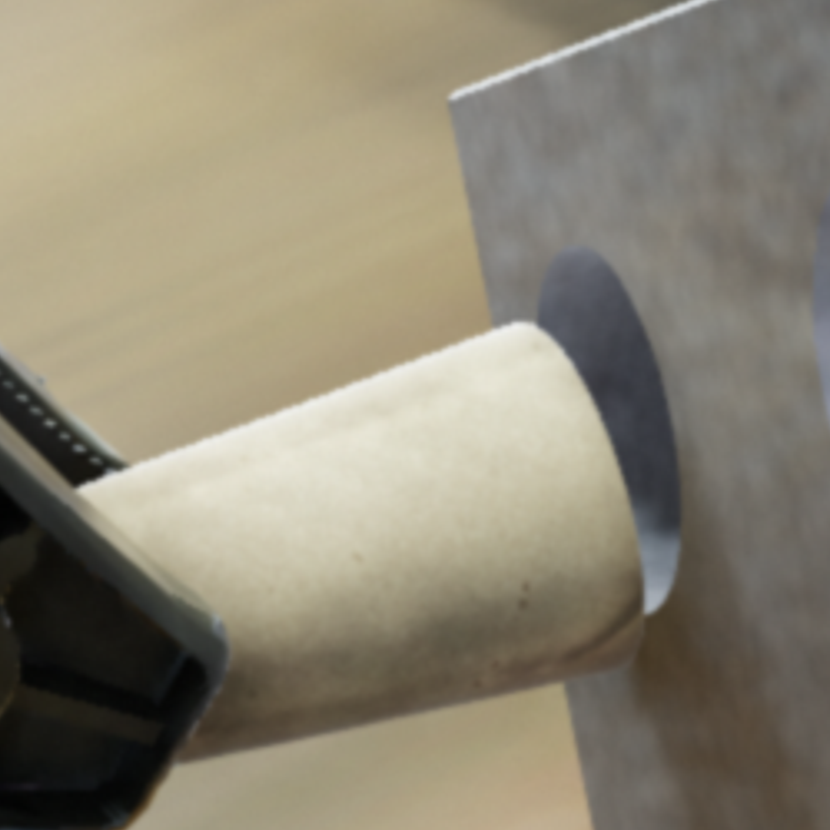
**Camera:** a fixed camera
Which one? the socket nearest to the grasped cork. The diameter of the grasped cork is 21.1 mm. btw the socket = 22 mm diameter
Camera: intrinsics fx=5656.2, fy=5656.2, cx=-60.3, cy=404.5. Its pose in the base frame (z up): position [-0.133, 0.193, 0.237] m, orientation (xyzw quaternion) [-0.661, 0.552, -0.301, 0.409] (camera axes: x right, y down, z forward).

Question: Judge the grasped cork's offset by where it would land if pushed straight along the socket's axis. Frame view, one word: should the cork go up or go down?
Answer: up
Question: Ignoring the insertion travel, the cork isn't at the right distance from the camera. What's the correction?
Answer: Move it farther from the camera.
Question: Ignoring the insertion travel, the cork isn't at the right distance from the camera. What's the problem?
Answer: It's too close to the camera.
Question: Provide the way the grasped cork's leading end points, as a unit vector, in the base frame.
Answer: [0.50, -0.86, 0.09]
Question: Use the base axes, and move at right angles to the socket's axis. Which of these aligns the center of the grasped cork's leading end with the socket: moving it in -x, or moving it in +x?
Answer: +x
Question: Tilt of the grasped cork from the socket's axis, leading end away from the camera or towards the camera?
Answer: towards
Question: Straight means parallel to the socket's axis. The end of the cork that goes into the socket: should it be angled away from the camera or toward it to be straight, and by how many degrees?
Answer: Away from the camera, 1.9°
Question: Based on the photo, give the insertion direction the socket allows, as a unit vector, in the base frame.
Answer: [0.48, -0.88, 0.00]
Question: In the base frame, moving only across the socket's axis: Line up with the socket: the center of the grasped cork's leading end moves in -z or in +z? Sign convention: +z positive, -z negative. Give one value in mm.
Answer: 1.8
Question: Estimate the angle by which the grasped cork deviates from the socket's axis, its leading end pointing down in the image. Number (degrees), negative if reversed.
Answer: -5.0
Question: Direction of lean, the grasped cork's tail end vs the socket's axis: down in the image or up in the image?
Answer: down
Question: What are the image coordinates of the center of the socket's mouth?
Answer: (606,429)
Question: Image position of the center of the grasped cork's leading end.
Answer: (572,494)
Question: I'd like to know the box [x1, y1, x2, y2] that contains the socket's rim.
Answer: [536, 244, 680, 612]
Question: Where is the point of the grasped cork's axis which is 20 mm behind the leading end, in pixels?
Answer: (252,589)
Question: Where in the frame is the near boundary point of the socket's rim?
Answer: (670,415)
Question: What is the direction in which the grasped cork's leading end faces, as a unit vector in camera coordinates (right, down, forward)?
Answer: [0.94, -0.27, 0.20]
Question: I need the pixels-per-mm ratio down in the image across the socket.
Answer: 17.0
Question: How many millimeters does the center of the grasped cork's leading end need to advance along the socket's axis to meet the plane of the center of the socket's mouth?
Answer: 3.5 mm
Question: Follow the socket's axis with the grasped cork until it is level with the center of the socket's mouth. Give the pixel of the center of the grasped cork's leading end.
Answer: (628,483)
